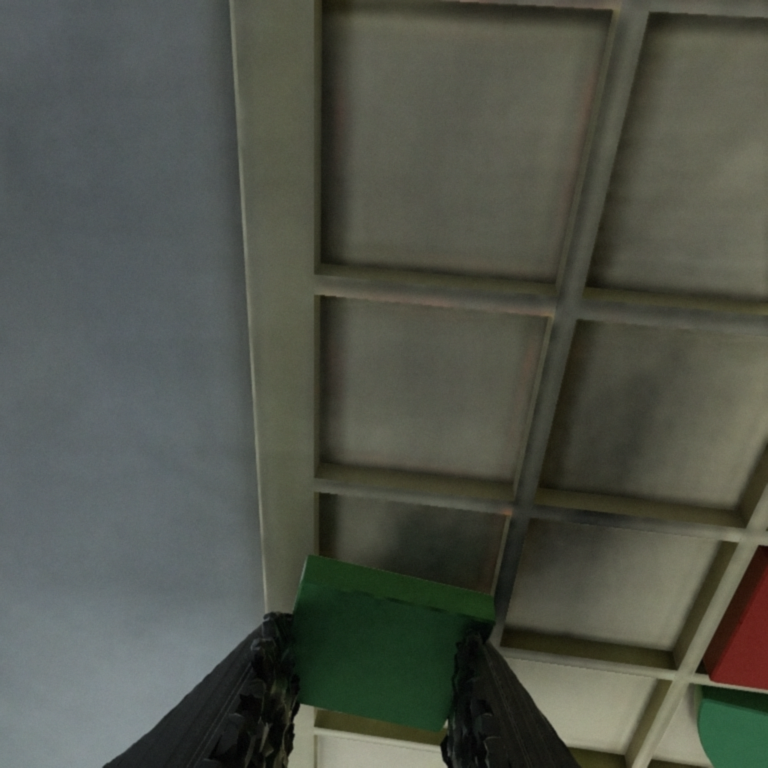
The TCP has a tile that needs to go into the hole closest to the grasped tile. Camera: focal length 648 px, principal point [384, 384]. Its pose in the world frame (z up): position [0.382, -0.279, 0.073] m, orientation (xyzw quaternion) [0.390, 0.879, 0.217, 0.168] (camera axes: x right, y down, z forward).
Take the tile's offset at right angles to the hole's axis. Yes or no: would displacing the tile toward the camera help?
Yes

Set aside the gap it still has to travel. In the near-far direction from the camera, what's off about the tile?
It's too far from the camera.

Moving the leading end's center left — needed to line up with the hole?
no

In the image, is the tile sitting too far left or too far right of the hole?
Left

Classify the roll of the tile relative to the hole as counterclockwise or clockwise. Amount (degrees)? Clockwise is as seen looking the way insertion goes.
clockwise, 11°

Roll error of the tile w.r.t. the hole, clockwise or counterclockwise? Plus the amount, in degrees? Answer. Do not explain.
clockwise, 11°

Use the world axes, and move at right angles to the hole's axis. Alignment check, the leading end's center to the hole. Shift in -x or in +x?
-x

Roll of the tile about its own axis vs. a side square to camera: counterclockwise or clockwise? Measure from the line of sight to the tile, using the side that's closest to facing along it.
clockwise

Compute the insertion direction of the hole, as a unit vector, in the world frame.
[0.00, 0.00, -1.00]

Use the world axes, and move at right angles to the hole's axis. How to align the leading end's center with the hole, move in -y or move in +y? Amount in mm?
-y, 1.3 mm

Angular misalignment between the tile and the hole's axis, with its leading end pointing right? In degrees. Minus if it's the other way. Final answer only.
-3

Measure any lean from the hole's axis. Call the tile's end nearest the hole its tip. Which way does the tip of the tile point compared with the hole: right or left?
Left

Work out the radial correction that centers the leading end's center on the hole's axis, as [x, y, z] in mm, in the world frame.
[-5.9, -1.3, 0.0]

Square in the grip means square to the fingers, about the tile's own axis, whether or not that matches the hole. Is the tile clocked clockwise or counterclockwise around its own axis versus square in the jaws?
clockwise
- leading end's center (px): [379, 634]
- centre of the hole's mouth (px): [404, 572]
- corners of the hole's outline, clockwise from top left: [312, 489], [512, 514], [484, 645], [313, 621]
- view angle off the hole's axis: 48°
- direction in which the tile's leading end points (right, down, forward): [0.07, -0.51, 0.86]
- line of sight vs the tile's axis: 52°
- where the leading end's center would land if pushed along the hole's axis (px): [385, 595]
